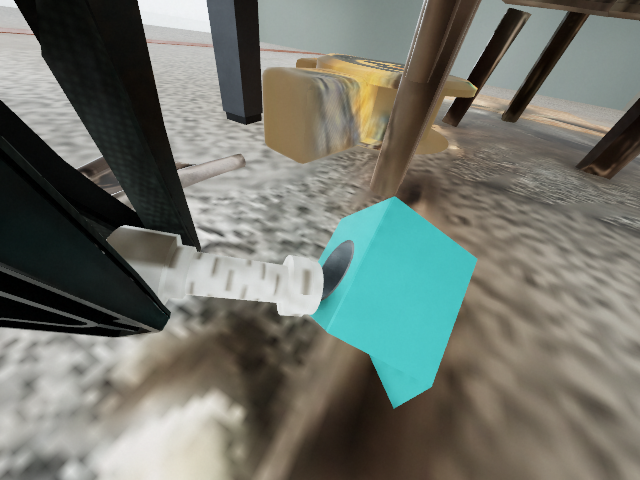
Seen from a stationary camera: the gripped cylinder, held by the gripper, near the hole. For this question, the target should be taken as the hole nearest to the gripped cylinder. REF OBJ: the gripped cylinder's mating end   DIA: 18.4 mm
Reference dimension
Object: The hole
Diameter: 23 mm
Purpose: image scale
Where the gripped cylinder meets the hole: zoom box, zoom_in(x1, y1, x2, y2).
zoom_in(70, 120, 390, 440)
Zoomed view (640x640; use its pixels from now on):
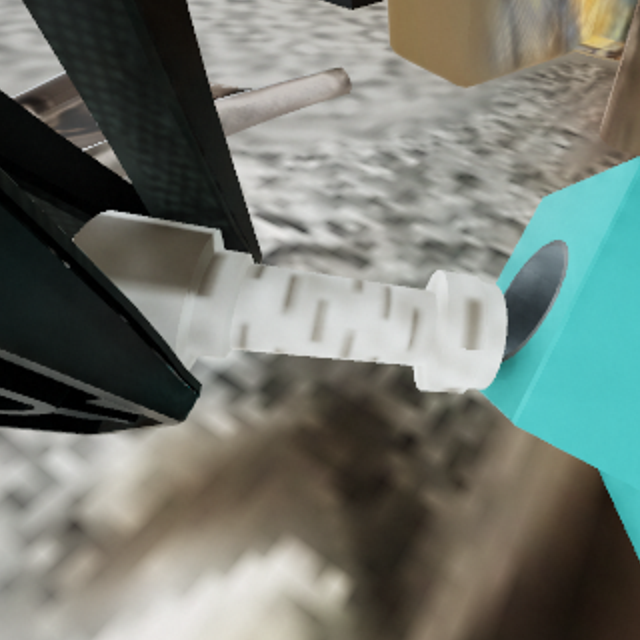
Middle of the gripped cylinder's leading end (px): (487, 335)
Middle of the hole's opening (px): (524, 298)
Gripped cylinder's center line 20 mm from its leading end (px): (363, 320)
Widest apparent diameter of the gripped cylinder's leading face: 105 px
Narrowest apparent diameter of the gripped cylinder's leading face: 39 px
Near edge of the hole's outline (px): (548, 307)
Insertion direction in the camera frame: [0.82, 0.52, 0.22]
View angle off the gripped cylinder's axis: 68.0°
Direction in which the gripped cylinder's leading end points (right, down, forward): [0.91, 0.19, 0.37]
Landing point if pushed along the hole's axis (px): (512, 349)

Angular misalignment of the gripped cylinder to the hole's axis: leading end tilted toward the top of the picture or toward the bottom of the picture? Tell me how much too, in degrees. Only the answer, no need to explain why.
20.0° up

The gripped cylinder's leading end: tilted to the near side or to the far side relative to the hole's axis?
Far side

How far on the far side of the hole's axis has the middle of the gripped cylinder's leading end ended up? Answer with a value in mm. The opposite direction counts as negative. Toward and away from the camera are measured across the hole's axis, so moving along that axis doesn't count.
-6.9

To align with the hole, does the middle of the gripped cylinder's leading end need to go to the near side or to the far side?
Far side
